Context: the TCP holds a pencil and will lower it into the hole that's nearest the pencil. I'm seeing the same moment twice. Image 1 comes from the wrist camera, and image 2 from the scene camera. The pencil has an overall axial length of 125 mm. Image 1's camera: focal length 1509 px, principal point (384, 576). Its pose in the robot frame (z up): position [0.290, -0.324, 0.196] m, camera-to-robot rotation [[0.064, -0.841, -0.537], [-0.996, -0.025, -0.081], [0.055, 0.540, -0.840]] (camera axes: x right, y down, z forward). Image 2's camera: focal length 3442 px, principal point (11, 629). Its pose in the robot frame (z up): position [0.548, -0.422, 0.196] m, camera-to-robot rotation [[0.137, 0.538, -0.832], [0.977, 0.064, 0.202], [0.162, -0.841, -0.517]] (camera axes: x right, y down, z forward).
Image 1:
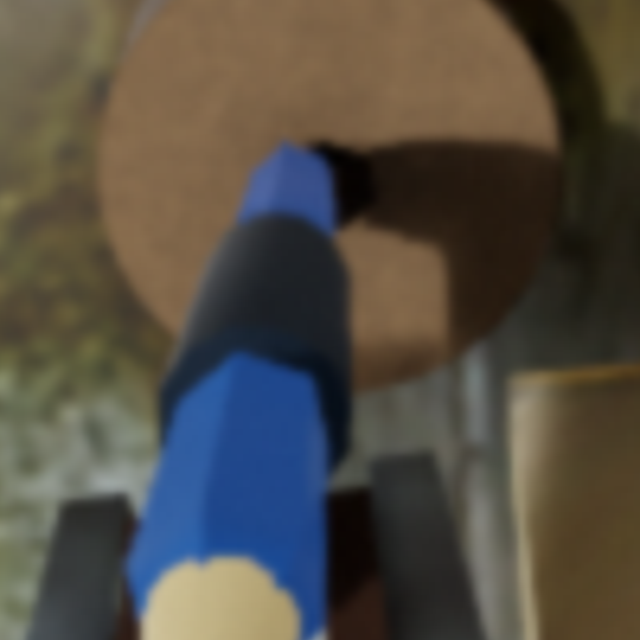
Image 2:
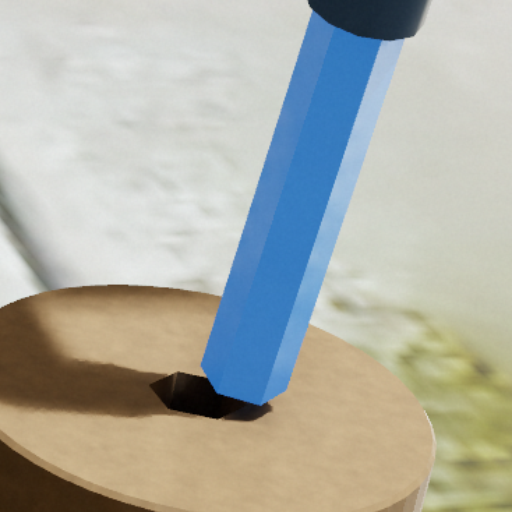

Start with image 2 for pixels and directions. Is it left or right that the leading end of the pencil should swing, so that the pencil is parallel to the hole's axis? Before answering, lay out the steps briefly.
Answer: Leading end at (243, 378)
30 mm back along its center line: (321, 137)
If it were straight, that would be at (302, 115)
The difference has a component of 23.5 px right
At about 10.02 px/mm, that's 23.5 / 10.02 = 2.3 mm
Its tail end leans asin(2.3 / 30) = 4° that way, so its leading end points left
Answer: right
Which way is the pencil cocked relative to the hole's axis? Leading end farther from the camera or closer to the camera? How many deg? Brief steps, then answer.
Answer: Leading end at (243, 378)
30 mm back along its center line: (321, 137)
If it were straight, that would be at (302, 115)
The difference has a component of 14.5 px closer to the camera
At about 3.8 px/mm, that's 14.5 / 3.8 = 3.8 mm
Its tail end leans asin(3.8 / 30) = 7° that way, so its leading end points farther from the camera
Answer: 7° farther
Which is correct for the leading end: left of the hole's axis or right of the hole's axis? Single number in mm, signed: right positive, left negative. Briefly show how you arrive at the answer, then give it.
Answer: Leading end at (243, 378), hole at (197, 395)
Gap along the axis ≈ 2.8 mm
Pushed straight in, it lands at (237, 401)
Its miss has a component of 40.8 px right
Scale that way ≈ 9.51 px/mm
Offset = 40.8 / 9.51 = 4.3 mm
Answer: +4.3
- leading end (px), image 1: (293, 187)
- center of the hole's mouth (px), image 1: (331, 187)
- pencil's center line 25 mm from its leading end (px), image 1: (285, 234)
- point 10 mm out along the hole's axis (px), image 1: (334, 217)
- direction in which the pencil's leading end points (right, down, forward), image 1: [-0.03, -0.41, 0.91]
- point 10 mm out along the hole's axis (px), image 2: (215, 310)
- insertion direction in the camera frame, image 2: [-0.16, 0.84, 0.52]
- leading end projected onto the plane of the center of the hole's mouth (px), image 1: (293, 178)
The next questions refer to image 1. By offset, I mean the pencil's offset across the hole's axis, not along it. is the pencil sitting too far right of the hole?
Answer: no
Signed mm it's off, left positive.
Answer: 4.2 mm
